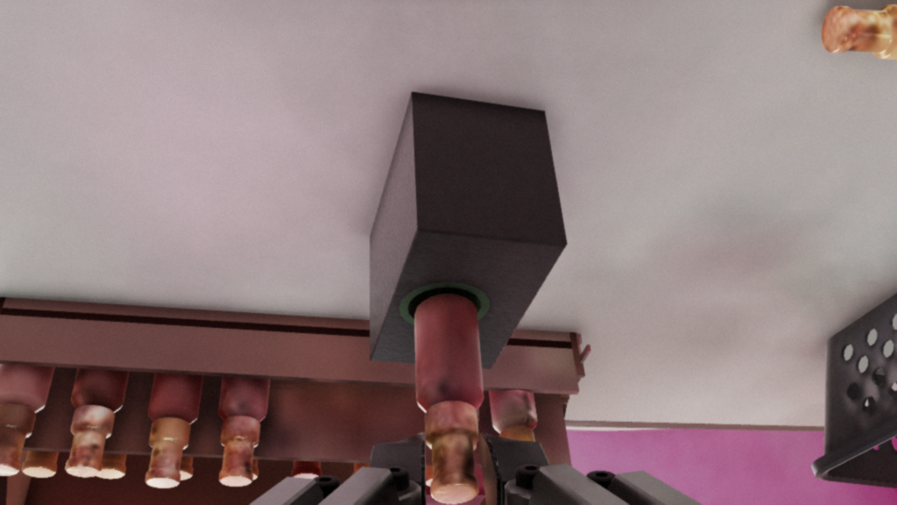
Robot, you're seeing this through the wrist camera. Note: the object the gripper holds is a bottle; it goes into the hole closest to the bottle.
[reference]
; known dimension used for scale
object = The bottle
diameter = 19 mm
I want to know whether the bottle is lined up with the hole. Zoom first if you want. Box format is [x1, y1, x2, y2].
[280, 175, 610, 505]
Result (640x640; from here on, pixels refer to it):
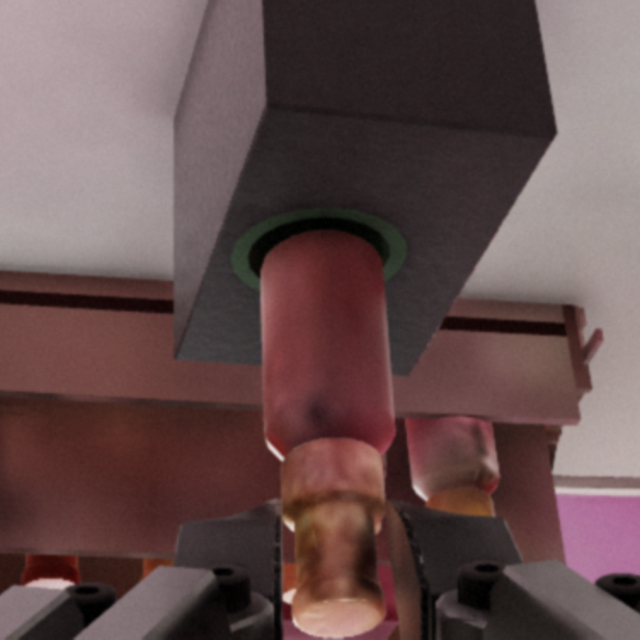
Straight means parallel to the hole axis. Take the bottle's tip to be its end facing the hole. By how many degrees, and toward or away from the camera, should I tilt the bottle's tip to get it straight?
3 degrees, toward the camera.
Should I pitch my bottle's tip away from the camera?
No.
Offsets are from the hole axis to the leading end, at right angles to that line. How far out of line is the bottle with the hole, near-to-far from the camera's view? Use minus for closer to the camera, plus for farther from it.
-2 mm
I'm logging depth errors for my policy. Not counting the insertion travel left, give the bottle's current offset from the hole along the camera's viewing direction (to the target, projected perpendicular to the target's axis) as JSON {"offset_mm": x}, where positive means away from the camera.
{"offset_mm": -2}
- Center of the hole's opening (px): (319, 256)
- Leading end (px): (321, 260)
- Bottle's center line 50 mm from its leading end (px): (338, 563)
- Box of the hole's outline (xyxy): [248, 217, 389, 292]
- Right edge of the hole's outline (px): (390, 252)
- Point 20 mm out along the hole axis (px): (325, 370)
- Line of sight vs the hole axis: 58°
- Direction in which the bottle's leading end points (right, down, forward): [-0.05, -0.78, 0.62]
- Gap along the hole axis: 2 mm
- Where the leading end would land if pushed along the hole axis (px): (320, 250)
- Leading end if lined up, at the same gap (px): (319, 266)
